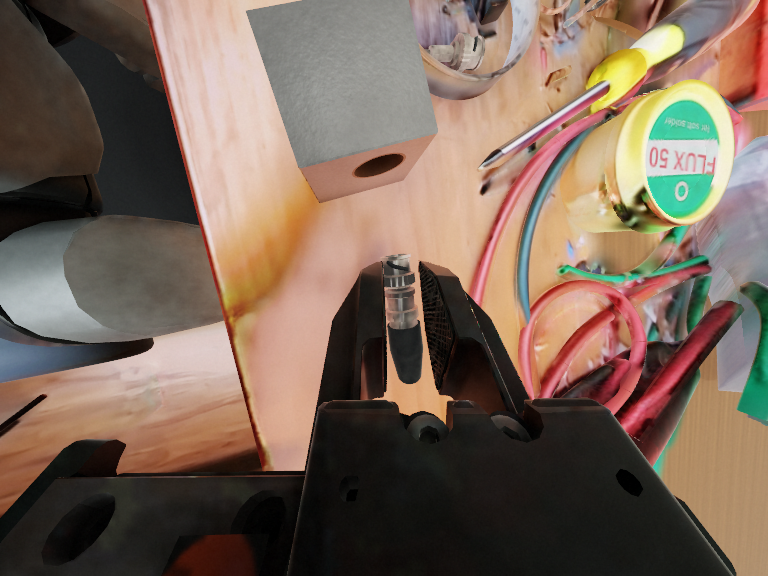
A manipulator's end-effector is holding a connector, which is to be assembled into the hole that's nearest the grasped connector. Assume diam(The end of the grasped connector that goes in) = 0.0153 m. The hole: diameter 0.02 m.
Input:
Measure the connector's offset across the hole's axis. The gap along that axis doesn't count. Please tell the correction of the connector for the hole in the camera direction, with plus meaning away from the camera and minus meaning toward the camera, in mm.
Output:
-3 mm
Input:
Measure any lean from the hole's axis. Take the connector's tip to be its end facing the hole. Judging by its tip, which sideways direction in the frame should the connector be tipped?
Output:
Left
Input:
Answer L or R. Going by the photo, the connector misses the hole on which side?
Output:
L
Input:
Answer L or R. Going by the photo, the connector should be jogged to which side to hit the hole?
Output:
R
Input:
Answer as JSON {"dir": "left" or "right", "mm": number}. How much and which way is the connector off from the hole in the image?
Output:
{"dir": "left", "mm": 3}
